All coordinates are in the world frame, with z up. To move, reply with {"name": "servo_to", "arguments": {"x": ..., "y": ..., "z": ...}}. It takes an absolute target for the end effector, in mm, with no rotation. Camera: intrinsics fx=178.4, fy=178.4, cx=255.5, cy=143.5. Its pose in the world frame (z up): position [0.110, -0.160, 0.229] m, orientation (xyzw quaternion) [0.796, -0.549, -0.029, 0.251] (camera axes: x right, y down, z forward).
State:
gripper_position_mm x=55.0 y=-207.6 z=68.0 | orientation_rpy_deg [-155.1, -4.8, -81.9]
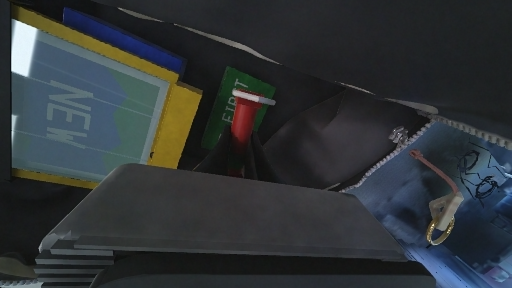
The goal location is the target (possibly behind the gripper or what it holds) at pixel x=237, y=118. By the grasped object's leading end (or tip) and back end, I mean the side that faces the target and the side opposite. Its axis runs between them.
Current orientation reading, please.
[-155.1, -4.8, -81.9]
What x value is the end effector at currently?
55.0 mm
